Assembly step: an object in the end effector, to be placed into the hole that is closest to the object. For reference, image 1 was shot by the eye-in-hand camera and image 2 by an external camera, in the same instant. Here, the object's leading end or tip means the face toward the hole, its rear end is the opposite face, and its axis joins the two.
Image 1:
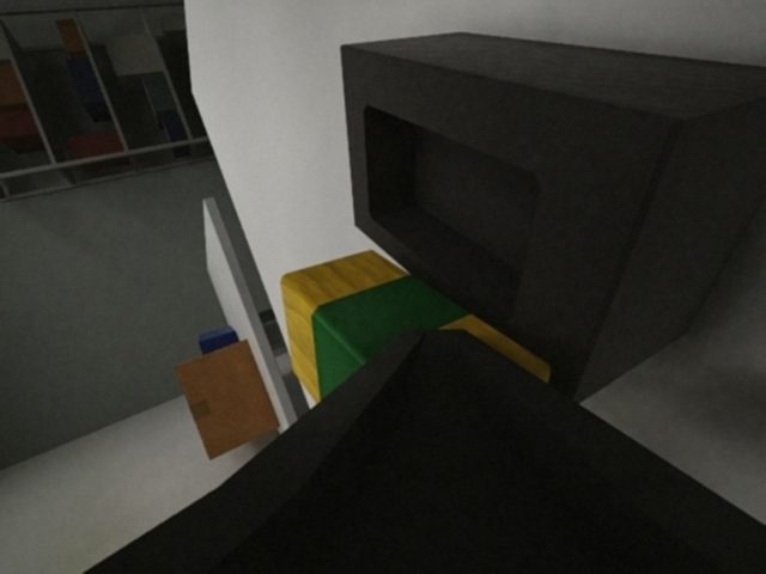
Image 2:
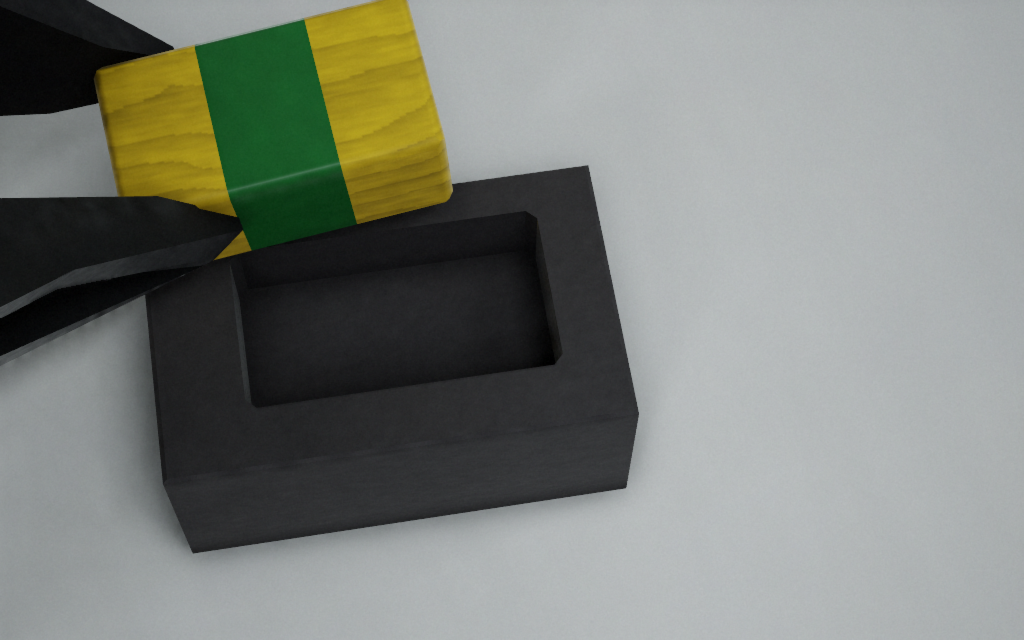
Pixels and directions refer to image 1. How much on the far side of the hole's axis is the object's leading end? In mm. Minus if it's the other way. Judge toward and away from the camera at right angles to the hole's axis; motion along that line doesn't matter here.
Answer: 6
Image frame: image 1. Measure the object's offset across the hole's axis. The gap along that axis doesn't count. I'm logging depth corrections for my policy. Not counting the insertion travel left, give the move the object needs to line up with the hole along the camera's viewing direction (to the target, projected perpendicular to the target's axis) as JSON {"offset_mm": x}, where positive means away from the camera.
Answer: {"offset_mm": -6}
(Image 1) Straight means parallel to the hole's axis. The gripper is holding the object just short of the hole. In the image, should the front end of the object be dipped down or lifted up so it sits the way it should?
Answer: up
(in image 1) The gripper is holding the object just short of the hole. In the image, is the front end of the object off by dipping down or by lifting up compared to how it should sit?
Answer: down
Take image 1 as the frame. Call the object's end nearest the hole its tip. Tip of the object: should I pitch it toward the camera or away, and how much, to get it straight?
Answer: Toward, 6.0°
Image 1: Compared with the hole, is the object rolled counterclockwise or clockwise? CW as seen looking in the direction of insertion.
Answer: counterclockwise
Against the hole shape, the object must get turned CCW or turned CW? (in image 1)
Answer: CW
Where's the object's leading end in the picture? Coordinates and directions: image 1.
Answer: [440, 346]
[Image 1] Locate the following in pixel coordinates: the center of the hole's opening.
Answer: [428, 203]
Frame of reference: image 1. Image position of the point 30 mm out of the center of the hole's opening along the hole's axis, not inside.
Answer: [269, 251]
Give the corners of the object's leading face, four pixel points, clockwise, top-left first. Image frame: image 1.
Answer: [373, 245], [559, 362], [526, 478], [375, 338]
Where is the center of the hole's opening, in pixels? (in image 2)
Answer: [394, 307]
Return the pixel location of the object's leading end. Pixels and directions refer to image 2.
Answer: [287, 166]
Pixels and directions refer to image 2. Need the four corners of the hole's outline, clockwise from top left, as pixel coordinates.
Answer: [228, 252], [535, 209], [564, 363], [246, 409]
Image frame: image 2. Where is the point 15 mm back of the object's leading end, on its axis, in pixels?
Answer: [273, 124]
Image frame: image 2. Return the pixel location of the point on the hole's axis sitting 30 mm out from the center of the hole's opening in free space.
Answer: [384, 211]
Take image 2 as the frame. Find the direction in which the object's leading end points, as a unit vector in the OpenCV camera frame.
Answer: [0.03, 0.33, 0.94]
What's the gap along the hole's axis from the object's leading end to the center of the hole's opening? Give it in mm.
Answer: 5 mm
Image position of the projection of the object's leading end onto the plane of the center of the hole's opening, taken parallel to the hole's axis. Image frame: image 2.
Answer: [291, 183]
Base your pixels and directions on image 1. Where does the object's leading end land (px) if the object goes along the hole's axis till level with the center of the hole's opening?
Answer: [462, 336]
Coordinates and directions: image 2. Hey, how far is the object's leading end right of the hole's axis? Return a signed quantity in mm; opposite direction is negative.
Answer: -13
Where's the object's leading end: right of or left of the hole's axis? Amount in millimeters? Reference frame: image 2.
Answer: 13 mm left
